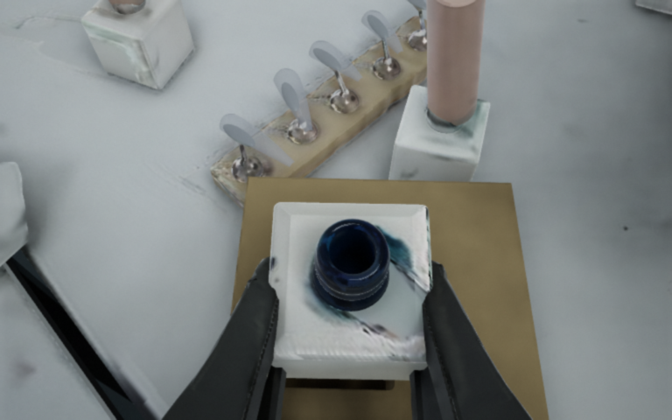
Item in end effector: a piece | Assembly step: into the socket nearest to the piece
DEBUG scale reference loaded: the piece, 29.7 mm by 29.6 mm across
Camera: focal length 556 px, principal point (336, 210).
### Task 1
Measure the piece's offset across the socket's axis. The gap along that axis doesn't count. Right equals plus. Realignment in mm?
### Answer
-3.3 mm
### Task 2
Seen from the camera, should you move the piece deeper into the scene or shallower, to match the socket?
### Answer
Deeper
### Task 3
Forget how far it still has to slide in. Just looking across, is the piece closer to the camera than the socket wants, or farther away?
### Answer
closer
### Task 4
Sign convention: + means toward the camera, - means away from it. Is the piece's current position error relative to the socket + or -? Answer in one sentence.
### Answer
The error is +.
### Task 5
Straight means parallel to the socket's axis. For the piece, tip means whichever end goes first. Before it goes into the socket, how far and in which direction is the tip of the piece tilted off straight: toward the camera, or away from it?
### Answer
6° away from the camera
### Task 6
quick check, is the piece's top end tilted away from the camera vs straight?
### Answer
no
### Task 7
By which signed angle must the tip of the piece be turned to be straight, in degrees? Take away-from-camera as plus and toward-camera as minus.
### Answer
-6°
